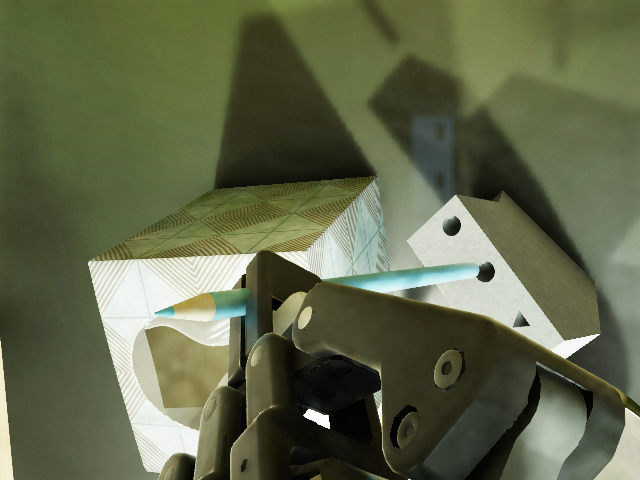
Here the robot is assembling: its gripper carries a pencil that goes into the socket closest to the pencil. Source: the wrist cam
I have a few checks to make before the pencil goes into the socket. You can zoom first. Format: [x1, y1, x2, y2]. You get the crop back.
[420, 210, 520, 310]
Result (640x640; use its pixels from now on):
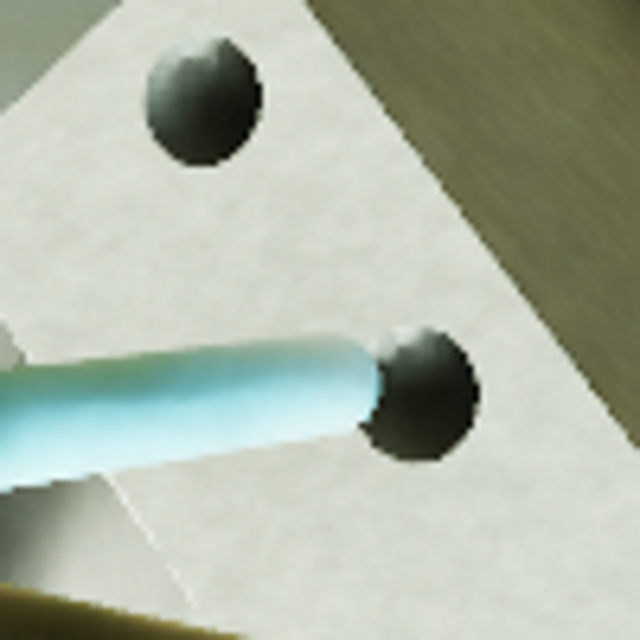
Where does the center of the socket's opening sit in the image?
(415, 394)
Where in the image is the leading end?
(337, 381)
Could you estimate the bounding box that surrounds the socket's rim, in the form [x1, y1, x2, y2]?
[351, 325, 479, 463]
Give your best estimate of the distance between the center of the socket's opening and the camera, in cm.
31.3 cm
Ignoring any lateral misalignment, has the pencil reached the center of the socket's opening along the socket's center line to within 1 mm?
no
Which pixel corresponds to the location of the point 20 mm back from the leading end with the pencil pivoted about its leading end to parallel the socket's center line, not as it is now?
(189, 379)
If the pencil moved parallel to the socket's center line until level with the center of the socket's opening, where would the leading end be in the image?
(442, 383)
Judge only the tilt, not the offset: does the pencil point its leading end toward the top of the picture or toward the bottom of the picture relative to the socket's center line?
up
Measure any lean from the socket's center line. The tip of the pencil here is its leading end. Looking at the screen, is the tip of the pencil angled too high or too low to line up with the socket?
Too high
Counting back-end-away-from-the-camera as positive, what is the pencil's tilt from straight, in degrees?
-4 degrees
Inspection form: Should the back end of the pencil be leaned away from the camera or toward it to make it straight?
The back end should be leaned 4° away from the camera.
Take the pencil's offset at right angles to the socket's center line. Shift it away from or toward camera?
Away
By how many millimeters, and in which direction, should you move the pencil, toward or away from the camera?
2.1 mm away from the camera
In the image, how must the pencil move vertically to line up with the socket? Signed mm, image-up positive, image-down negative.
-0.8 mm
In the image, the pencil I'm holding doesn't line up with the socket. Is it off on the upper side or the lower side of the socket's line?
upper
